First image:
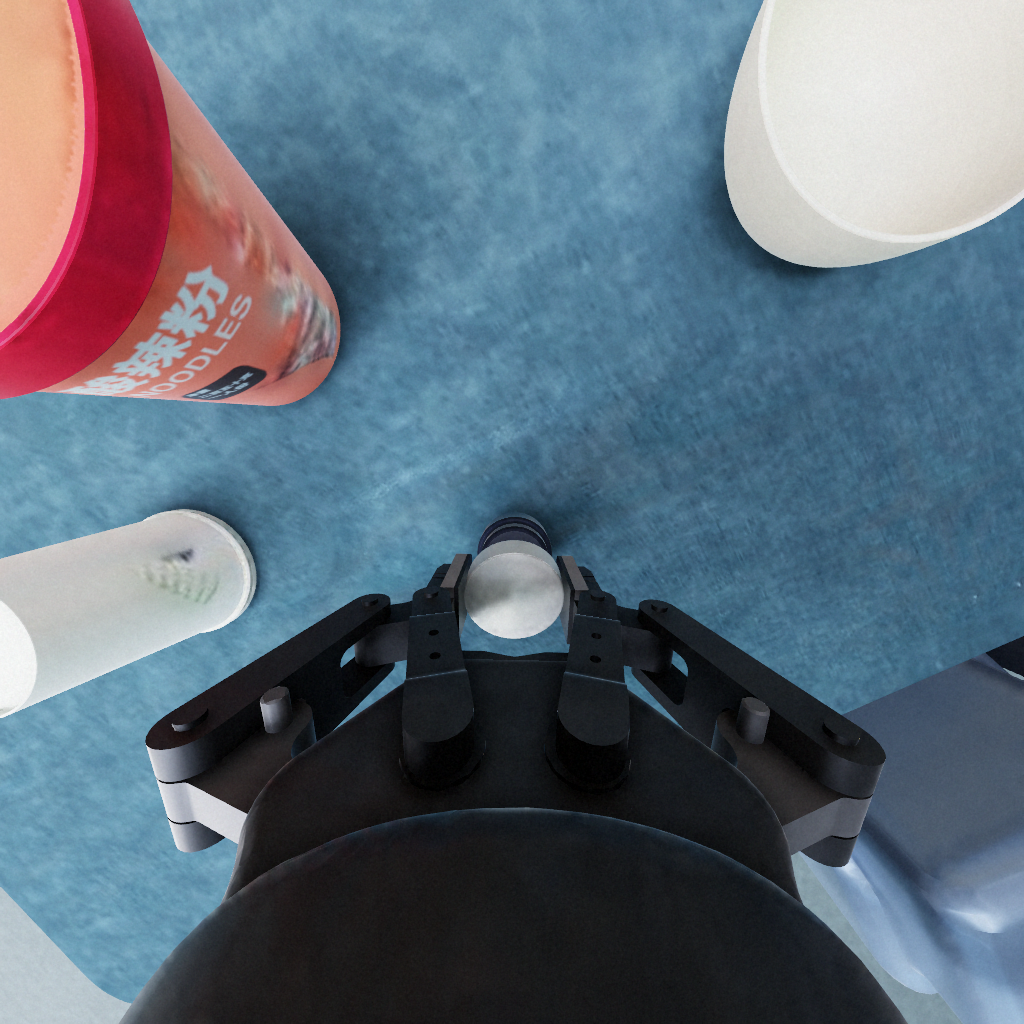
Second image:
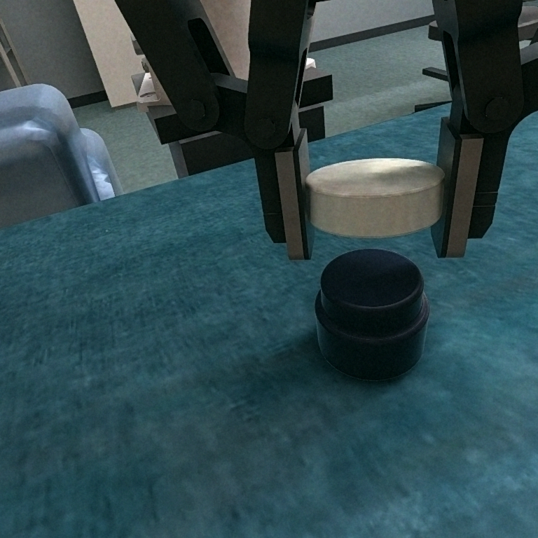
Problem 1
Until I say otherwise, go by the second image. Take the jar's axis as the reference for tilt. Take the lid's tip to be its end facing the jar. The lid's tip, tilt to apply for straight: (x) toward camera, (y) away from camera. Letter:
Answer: y
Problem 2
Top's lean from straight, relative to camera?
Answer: 11° away from the camera.
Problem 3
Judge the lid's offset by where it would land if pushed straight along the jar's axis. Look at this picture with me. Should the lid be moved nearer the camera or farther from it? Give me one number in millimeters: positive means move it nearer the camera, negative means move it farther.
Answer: +2.0 mm
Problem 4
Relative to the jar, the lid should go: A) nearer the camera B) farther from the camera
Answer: A
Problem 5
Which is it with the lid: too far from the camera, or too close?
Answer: Too far from the camera, 2.0 mm.
